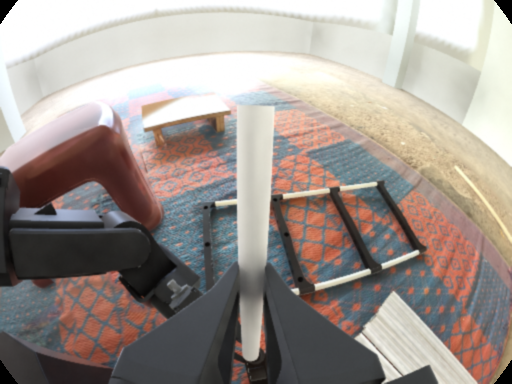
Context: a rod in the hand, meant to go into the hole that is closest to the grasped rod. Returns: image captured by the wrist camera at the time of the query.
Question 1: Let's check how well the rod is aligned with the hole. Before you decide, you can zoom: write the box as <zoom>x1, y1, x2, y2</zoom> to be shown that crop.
<zoom>190, 284, 290, 384</zoom>
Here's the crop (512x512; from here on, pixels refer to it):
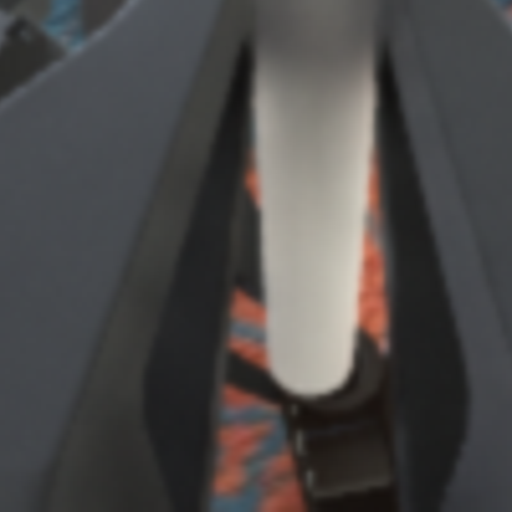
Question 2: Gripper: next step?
Tilt the rod's back end 22 deg toward the bottom of the picture, pivoting on its leading end. Shift the rod 4.4 mm right. Then guide it straight in.
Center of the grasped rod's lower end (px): [310, 360]
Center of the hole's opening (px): [330, 365]
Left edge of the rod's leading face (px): [268, 359]
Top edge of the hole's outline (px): [330, 331]
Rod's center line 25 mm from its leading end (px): [311, 295]
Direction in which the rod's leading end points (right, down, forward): [-0.02, 0.93, 0.37]
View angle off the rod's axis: 24 deg
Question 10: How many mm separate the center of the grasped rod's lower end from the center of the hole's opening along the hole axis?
Unclear from nearly end-on: roughly 19 to 42 mm. A look from the side would help.
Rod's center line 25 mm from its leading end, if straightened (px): [315, 354]
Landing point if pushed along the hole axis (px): [306, 365]
